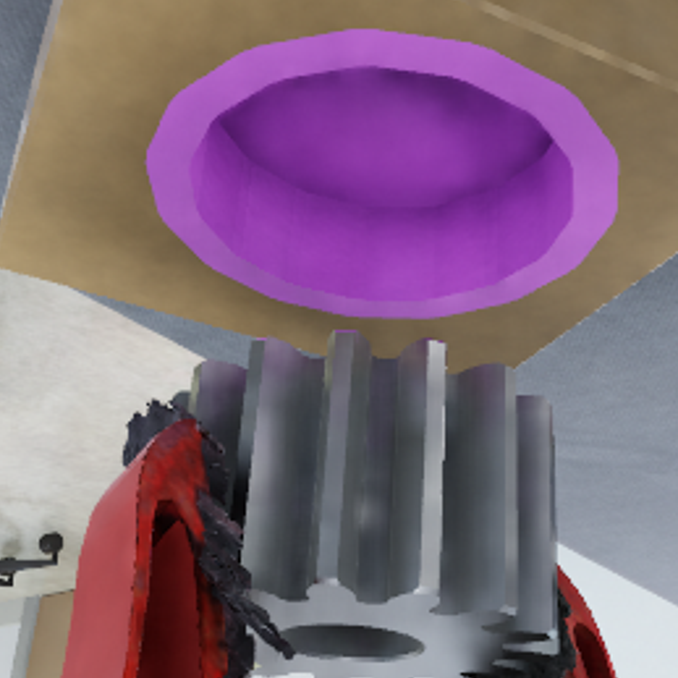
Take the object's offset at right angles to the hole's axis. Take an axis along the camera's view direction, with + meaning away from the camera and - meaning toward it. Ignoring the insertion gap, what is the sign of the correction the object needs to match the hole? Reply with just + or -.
-
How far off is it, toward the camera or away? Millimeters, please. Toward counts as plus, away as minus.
-7.1 mm
